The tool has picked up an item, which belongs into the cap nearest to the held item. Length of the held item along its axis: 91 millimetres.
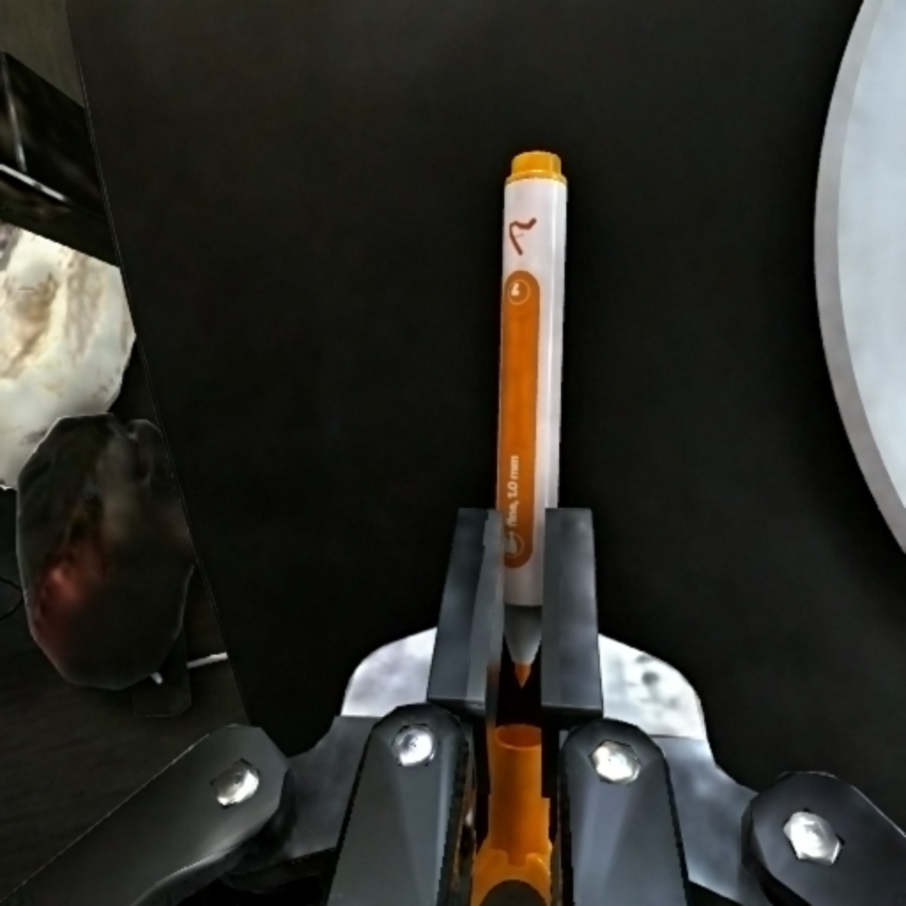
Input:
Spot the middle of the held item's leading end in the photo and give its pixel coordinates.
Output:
(521,689)
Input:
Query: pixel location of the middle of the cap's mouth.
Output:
(520,736)
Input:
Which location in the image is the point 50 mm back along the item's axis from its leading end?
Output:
(529,401)
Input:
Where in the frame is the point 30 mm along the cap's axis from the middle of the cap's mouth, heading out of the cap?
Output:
(524,561)
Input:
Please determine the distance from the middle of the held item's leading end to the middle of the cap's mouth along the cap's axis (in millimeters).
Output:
7.3 mm
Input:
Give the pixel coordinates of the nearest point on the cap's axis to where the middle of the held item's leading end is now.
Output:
(521,694)
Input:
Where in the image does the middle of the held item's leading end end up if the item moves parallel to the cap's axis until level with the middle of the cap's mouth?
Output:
(520,730)
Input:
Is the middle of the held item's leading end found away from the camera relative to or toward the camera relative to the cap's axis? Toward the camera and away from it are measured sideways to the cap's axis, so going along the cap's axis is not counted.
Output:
Away
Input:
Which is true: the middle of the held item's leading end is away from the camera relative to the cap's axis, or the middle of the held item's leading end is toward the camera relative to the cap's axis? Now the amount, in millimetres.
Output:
Away, 2.3 mm
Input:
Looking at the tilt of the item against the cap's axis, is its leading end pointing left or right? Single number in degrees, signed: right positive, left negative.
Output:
0
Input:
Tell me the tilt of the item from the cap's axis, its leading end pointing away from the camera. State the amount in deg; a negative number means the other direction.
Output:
1
